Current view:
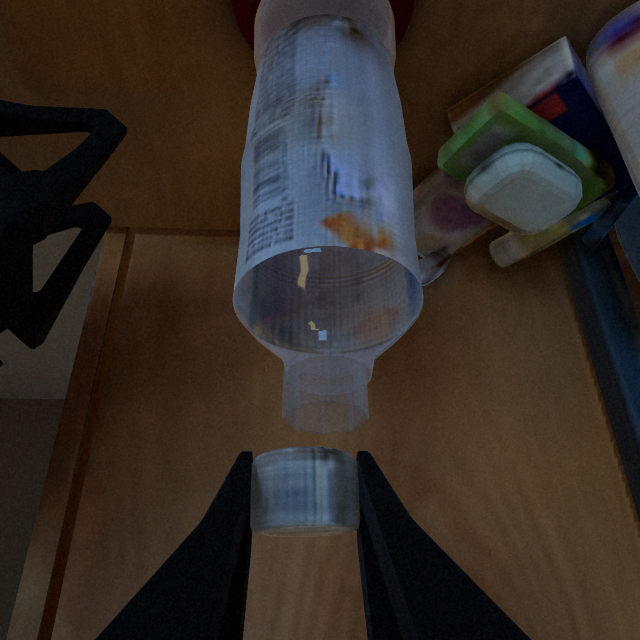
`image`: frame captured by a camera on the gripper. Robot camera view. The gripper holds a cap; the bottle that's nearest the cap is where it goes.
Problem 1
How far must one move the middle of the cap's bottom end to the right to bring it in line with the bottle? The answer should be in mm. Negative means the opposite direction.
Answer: +5.8
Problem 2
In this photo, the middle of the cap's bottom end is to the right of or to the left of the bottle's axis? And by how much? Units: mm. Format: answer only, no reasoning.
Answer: 5.8 mm left
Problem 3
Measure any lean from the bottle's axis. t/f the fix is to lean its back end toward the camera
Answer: true
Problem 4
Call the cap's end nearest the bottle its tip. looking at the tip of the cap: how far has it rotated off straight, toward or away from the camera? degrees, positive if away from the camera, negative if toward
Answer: -7°
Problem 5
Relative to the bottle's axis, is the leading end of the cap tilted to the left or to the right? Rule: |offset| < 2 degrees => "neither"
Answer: neither
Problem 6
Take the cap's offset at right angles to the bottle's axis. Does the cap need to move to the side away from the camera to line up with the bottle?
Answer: No
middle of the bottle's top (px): (325, 418)
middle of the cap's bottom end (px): (304, 457)
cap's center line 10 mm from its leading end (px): (304, 495)
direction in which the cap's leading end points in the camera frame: [-0.02, -0.90, 0.44]
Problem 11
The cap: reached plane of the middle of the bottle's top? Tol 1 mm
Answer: no
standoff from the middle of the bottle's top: 9.6 mm
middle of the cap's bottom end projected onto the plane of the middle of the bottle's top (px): (304, 424)
